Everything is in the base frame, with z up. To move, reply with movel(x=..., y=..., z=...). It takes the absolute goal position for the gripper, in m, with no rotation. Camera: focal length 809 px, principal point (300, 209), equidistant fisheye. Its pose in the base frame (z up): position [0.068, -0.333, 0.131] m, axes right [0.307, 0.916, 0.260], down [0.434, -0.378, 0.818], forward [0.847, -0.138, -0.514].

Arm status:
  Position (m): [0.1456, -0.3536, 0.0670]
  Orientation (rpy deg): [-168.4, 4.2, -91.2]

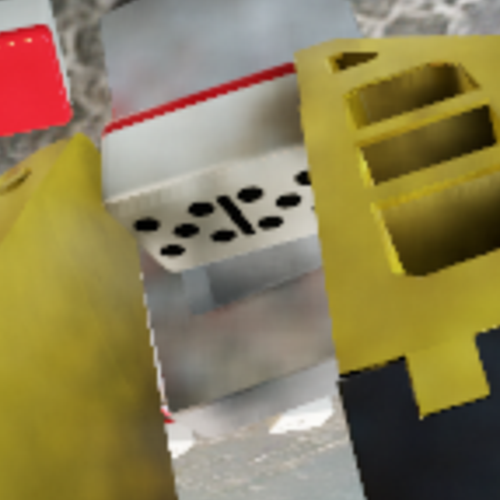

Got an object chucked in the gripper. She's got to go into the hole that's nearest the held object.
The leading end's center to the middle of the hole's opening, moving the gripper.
movel(x=0.1589, y=-0.3552, z=0.0634)
